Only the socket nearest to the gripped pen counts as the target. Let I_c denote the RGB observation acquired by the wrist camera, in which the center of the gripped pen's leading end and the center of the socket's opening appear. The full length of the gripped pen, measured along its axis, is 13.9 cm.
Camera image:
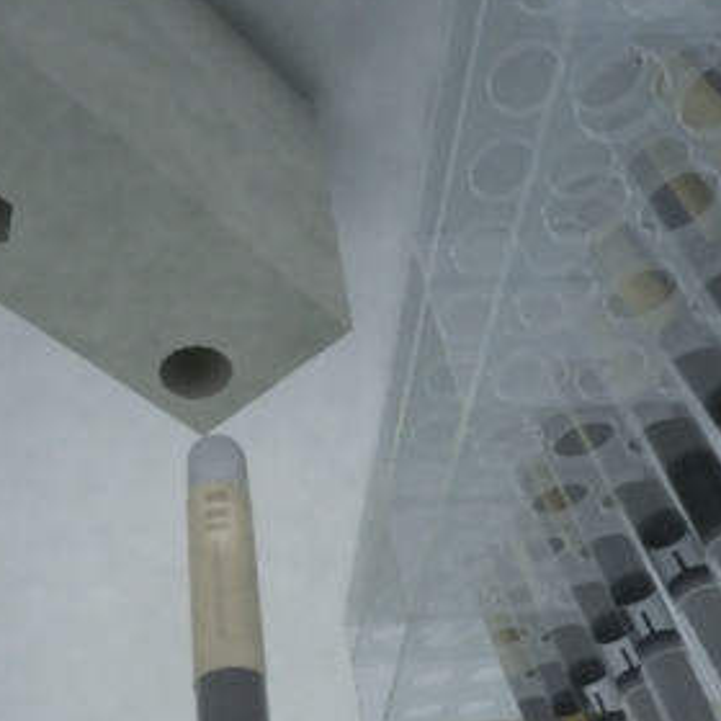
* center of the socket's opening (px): (196, 373)
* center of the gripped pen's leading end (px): (215, 448)
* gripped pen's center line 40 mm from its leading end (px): (229, 663)
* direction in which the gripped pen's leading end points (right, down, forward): [-0.07, -0.79, 0.60]
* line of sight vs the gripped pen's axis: 47.7°
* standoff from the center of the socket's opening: 9 mm
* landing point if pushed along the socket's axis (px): (213, 408)
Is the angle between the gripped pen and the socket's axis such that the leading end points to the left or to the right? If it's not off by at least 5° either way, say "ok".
ok
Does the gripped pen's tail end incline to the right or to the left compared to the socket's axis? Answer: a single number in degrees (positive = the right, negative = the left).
0.6
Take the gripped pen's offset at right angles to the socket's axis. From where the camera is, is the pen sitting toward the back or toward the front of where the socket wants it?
back
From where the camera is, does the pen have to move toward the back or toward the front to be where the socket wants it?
front
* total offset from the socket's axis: 9 mm
